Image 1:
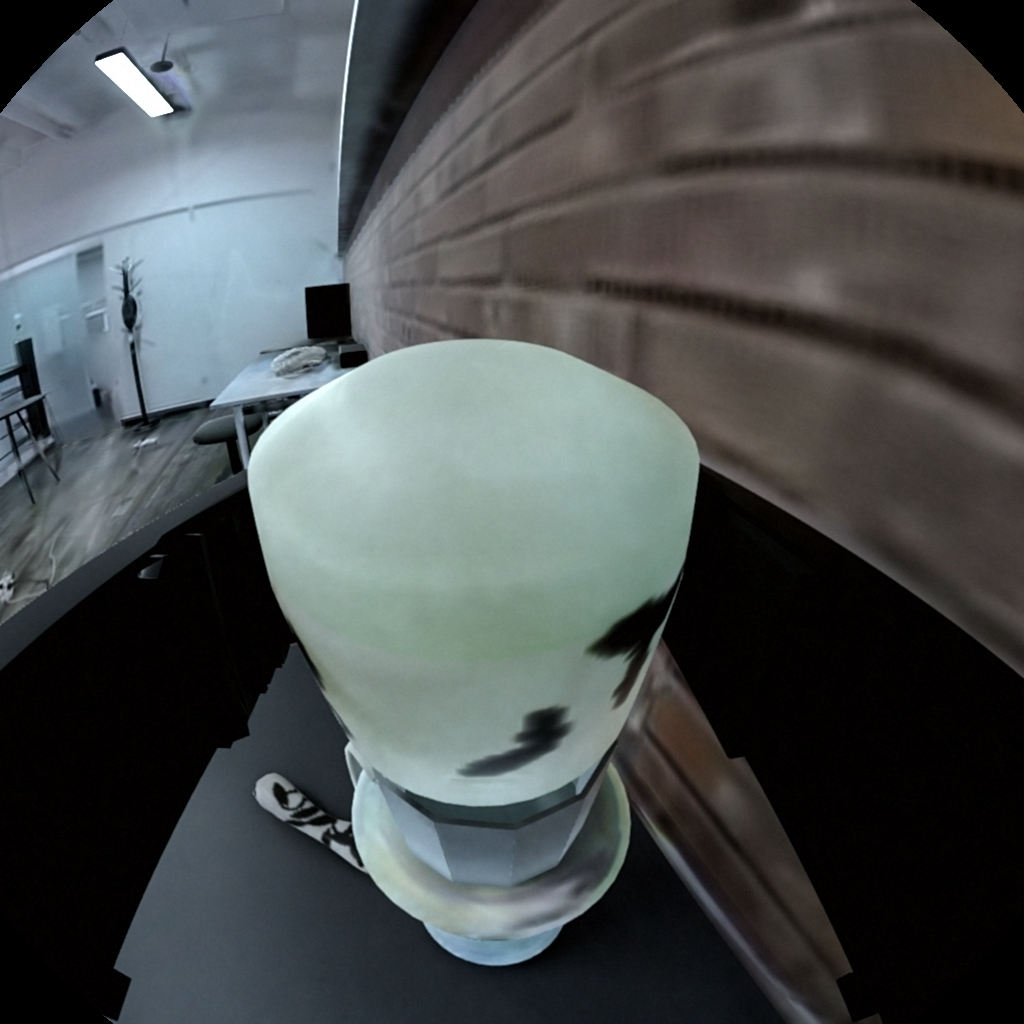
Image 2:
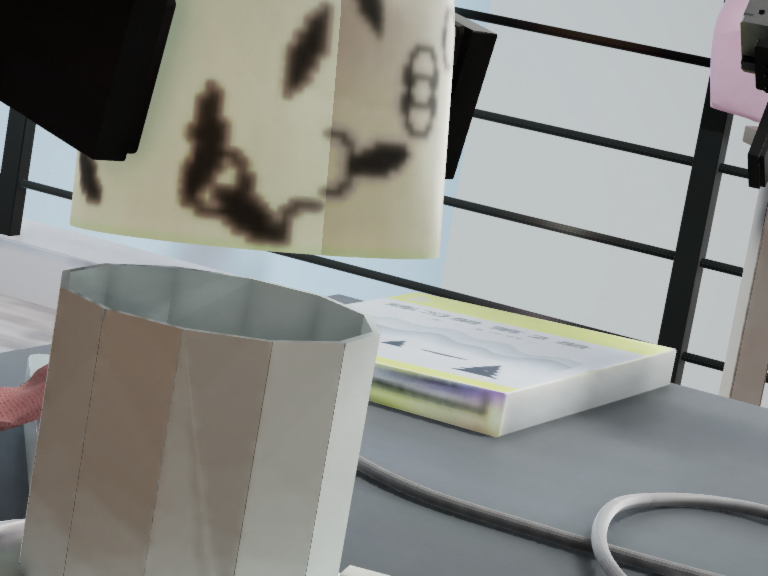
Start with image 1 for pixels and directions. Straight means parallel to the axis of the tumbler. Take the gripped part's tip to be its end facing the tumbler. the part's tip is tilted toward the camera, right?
no
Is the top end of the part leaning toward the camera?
Yes
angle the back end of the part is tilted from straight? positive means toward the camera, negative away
+8°
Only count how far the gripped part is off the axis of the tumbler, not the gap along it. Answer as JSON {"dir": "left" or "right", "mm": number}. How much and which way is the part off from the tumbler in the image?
{"dir": "left", "mm": 1.3}
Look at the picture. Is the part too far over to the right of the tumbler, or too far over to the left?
left
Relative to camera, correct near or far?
Near
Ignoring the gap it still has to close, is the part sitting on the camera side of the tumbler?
No
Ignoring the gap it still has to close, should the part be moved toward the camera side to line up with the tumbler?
Yes
